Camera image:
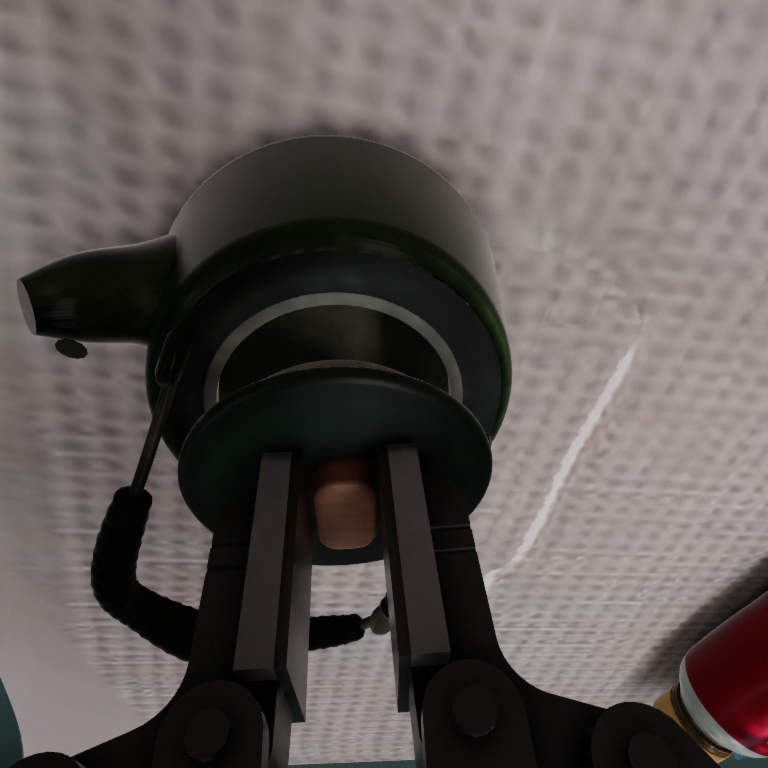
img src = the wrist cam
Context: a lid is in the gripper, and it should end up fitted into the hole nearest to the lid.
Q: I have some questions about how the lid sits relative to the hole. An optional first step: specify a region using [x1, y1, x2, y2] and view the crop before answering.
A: [170, 220, 560, 610]
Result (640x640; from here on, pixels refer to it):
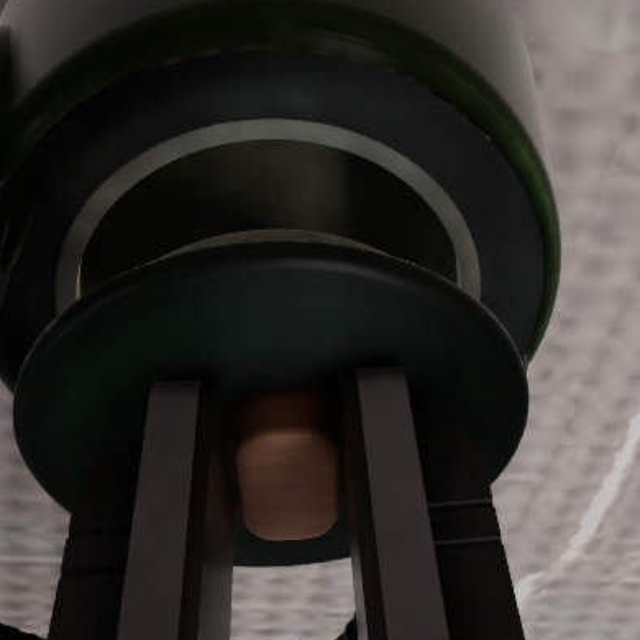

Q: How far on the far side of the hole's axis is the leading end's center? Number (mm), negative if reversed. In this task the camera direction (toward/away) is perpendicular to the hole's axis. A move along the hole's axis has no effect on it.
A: -0.2

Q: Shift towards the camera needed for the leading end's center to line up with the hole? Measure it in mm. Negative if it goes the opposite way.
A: -0.2

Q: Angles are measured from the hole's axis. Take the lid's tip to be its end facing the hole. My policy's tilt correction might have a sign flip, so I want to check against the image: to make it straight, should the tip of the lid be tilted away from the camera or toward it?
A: The tip should be tilted away from the camera.

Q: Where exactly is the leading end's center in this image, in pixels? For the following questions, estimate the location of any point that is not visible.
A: (276, 359)

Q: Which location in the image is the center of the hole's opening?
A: (272, 312)

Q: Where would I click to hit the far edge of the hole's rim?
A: (277, 447)

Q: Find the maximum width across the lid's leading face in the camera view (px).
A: 362 px

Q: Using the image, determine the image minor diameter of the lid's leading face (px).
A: 239 px

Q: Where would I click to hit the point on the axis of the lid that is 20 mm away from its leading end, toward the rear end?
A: (278, 491)

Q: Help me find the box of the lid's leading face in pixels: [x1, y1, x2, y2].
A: [91, 224, 453, 462]

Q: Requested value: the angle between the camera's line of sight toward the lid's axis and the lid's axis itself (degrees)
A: 49 degrees

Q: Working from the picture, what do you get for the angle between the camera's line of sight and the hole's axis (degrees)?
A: 38 degrees

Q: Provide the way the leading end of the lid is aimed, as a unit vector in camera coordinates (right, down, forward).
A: [-0.08, -0.69, 0.72]

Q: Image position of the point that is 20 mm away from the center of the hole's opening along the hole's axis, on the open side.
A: (276, 411)

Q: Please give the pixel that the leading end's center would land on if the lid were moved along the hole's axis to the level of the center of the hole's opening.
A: (274, 310)

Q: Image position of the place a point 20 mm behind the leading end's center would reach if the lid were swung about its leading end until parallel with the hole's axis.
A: (280, 475)
